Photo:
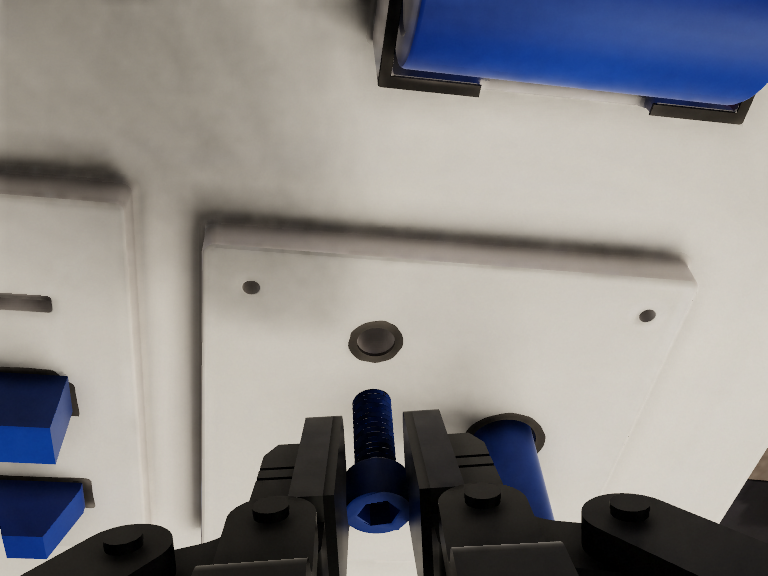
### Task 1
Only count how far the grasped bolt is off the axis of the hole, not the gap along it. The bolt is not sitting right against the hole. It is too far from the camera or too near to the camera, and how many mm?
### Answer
Too near to the camera, by 1.6 mm.

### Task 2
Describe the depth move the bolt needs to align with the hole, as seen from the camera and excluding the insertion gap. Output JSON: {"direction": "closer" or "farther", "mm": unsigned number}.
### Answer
{"direction": "farther", "mm": 1.6}

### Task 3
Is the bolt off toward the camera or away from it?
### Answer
toward

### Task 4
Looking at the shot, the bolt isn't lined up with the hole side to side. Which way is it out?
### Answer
Left

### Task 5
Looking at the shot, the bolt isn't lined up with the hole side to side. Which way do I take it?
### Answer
Right

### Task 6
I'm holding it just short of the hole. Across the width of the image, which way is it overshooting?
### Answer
To the left.
